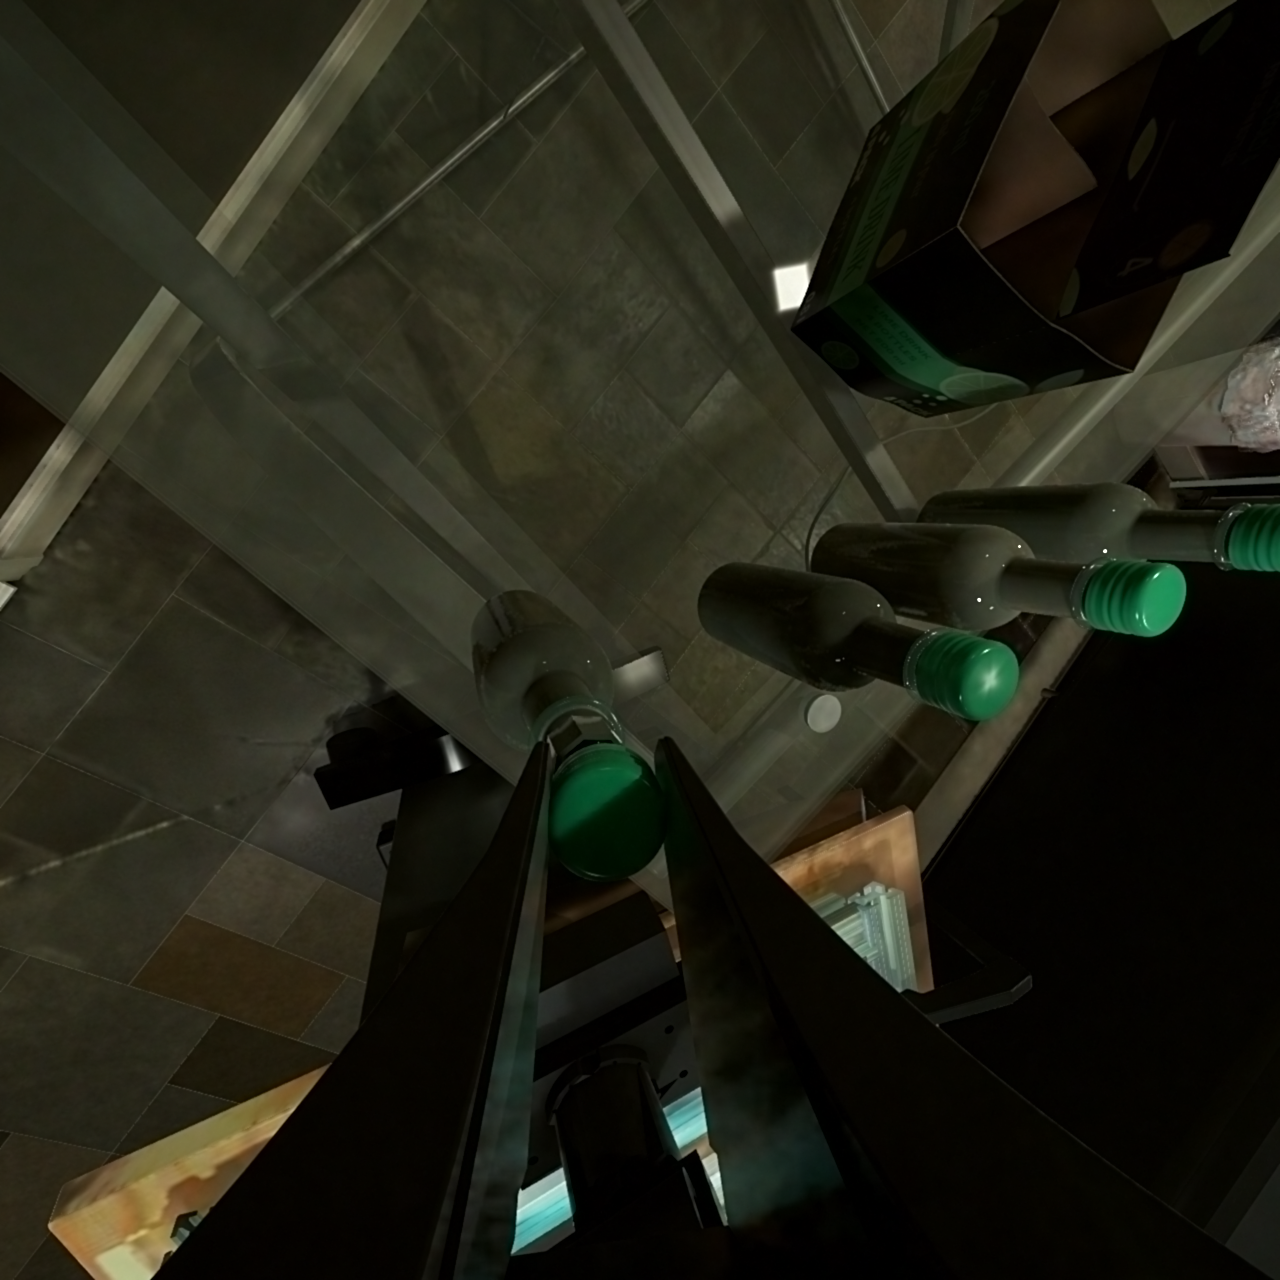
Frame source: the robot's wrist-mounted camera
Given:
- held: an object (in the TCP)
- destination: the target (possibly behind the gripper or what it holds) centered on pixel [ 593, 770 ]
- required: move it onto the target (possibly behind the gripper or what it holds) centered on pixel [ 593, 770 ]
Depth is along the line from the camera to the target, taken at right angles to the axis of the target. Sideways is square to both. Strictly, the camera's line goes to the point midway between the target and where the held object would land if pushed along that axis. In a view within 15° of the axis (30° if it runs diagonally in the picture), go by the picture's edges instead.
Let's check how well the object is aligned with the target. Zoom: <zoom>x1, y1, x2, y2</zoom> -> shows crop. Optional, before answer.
<zoom>500, 690, 700, 890</zoom>
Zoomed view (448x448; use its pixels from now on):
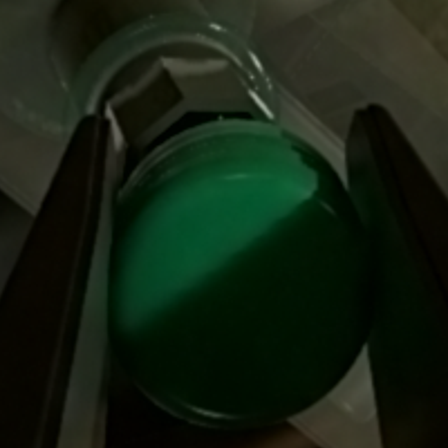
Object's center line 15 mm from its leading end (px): (242, 294)
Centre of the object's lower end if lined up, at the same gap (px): (225, 212)
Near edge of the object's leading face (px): (178, 133)
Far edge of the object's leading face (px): (288, 349)
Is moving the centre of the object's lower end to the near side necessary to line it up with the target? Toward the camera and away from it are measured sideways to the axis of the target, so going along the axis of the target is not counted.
Yes
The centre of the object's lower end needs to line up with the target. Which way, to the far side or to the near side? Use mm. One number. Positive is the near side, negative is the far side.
+3.6
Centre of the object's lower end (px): (234, 242)
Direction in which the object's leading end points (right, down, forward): [-0.11, -0.03, 0.99]
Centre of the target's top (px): (208, 180)
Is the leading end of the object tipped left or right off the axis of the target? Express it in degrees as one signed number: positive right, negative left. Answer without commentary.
+6
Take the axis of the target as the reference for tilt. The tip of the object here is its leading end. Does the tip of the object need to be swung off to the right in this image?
No.
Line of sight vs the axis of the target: 29°
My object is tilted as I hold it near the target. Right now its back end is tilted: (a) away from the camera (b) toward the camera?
b
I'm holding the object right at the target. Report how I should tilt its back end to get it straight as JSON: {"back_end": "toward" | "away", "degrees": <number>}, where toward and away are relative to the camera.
{"back_end": "away", "degrees": 15}
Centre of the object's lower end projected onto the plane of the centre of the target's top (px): (216, 209)
